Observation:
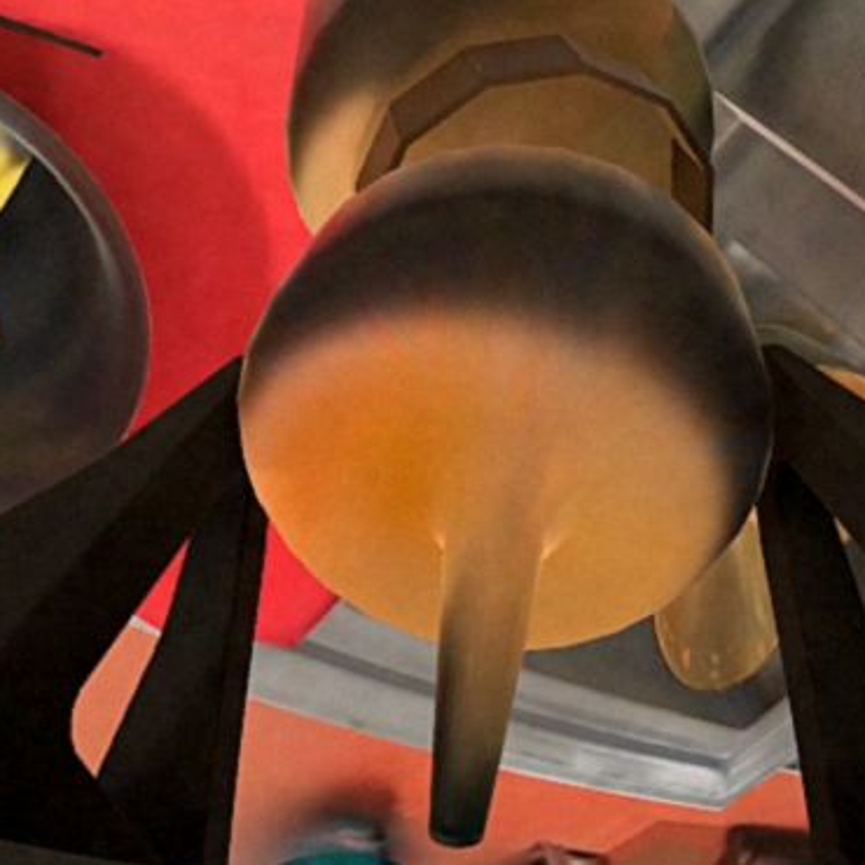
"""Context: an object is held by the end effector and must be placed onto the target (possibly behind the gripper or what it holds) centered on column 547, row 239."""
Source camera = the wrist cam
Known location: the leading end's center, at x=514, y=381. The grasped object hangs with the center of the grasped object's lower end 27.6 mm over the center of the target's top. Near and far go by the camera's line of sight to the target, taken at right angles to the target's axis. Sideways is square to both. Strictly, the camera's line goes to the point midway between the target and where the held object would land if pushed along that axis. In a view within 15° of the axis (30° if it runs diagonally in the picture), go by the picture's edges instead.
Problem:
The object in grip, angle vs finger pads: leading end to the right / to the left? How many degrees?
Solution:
right, 1°

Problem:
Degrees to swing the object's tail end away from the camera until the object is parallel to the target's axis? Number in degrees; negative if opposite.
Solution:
13

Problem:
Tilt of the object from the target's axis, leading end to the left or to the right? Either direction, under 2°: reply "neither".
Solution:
right
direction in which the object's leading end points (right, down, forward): [0.01, -0.33, 0.94]
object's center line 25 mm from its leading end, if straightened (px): x=566, y=521
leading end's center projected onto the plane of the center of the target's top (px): x=474, y=270
